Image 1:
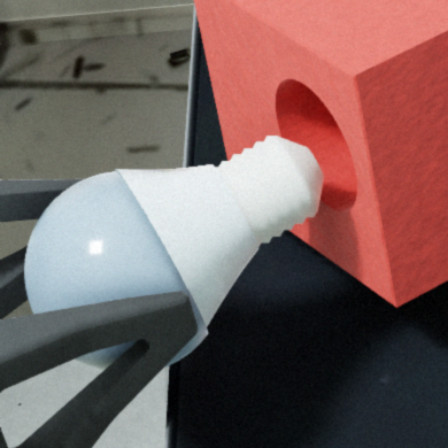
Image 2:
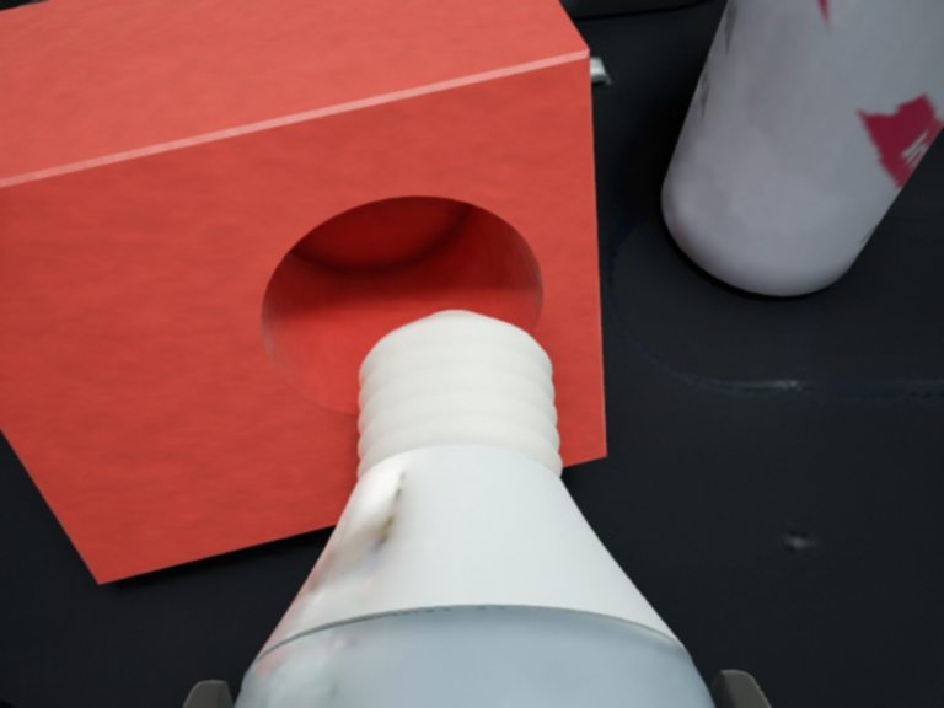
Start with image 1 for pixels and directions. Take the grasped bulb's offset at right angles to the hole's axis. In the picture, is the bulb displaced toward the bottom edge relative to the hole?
Yes
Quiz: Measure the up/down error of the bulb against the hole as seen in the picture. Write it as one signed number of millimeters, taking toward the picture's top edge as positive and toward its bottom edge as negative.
-4 mm
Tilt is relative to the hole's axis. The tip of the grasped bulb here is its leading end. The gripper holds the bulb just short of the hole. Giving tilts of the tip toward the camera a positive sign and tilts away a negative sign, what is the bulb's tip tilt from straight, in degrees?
+15.9°
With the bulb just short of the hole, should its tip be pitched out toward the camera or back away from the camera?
Back away from the camera
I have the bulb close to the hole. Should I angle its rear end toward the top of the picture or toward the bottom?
Top
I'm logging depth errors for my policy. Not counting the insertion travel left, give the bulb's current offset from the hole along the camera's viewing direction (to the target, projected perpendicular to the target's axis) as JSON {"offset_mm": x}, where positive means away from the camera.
{"offset_mm": -4}
